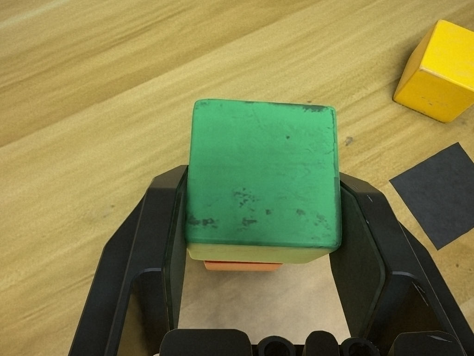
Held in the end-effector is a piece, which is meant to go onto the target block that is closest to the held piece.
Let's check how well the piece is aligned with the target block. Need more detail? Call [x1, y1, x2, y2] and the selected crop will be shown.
[140, 136, 360, 356]
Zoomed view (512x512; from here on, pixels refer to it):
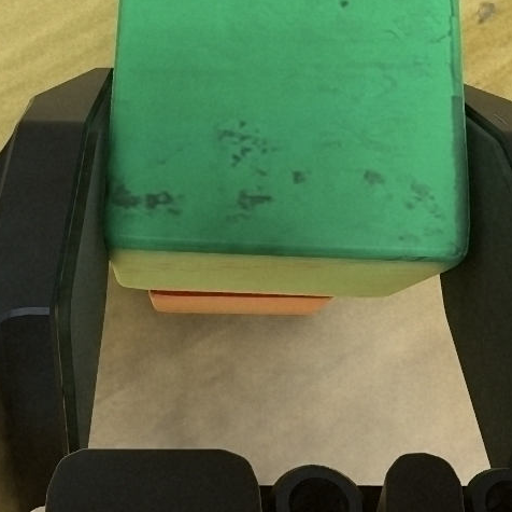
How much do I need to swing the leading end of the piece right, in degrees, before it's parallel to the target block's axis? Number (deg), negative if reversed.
+1.2
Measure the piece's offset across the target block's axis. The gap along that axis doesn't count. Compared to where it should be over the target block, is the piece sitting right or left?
left
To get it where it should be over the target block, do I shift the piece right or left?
right
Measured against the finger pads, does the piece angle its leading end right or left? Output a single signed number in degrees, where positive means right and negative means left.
-0.8
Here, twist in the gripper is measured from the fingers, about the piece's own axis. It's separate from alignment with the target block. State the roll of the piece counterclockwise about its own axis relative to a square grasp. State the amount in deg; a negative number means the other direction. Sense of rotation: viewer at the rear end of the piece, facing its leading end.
-1.4
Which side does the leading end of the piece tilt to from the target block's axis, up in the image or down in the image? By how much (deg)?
0.2 degrees up
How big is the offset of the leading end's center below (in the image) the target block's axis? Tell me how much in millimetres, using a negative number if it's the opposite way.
+5.9
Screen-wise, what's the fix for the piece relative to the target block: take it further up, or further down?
Take it further up on the screen.
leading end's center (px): (257, 161)
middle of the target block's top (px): (244, 202)
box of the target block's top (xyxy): [147, 110, 340, 298]
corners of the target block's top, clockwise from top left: (153, 110), (335, 114), (340, 298), (147, 295)
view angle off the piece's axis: 15.0 degrees
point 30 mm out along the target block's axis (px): (254, 169)
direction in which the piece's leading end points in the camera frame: [-0.06, 0.30, 0.95]
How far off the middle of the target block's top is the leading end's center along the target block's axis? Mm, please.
Hard to tell from nearly end-on: roughly 45 to 66 mm. A side view would settle it.
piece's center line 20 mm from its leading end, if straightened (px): (268, 125)
